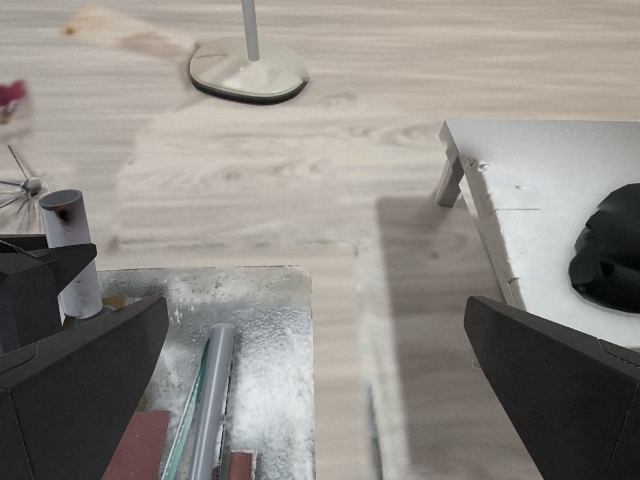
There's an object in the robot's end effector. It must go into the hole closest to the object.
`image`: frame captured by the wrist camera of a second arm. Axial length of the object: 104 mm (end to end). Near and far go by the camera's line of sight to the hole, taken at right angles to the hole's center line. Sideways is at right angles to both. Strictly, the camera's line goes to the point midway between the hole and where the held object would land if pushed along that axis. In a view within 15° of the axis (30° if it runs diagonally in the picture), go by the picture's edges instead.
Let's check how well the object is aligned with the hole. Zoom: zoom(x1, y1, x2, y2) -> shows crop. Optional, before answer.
zoom(0, 190, 200, 390)
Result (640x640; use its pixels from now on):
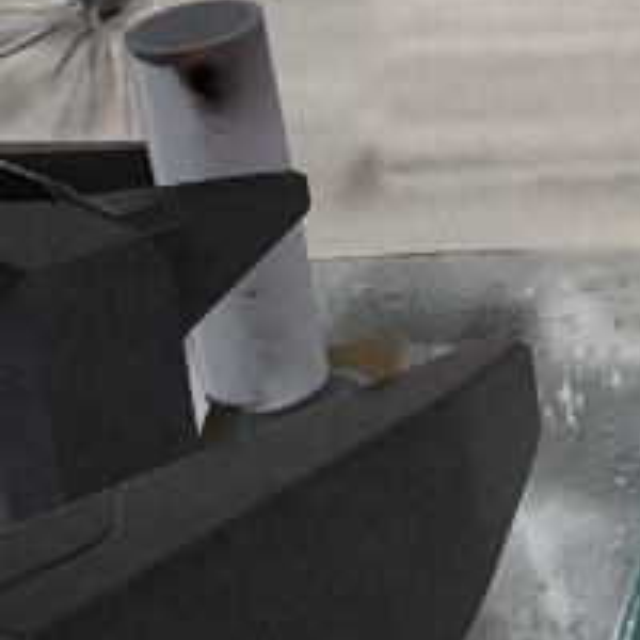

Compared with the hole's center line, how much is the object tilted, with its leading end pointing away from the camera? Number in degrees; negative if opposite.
0.7

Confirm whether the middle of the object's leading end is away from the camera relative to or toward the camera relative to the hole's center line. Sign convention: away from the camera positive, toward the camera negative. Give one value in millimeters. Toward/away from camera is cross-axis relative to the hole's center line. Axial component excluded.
15.3

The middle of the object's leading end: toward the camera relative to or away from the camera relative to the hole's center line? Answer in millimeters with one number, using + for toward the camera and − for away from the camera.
-15.3

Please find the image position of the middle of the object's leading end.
[267, 382]

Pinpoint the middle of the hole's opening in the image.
[301, 407]

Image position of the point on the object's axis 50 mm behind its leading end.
[233, 216]

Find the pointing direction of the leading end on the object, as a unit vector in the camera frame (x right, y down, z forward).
[-0.07, 0.92, 0.38]

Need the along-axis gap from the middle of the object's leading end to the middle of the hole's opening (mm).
1.2 mm

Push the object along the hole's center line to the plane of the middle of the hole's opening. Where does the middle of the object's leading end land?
[268, 386]

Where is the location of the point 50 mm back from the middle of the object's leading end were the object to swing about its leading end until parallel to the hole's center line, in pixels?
[233, 215]
